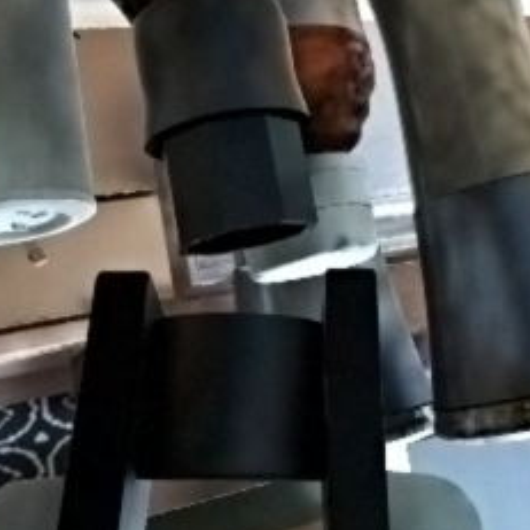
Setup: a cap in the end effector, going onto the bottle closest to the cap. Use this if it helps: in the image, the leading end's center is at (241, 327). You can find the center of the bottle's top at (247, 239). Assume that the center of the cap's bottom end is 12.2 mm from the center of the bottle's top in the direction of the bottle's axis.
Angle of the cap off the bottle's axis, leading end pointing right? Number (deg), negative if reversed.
13
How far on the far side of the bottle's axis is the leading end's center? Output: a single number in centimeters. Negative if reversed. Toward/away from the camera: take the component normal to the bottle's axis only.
0.16
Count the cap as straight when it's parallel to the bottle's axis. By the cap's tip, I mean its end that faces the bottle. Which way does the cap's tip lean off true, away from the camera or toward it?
Away
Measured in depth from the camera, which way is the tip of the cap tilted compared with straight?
Away from the camera
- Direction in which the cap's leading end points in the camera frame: [0.01, -0.92, 0.40]
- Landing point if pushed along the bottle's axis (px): (227, 245)
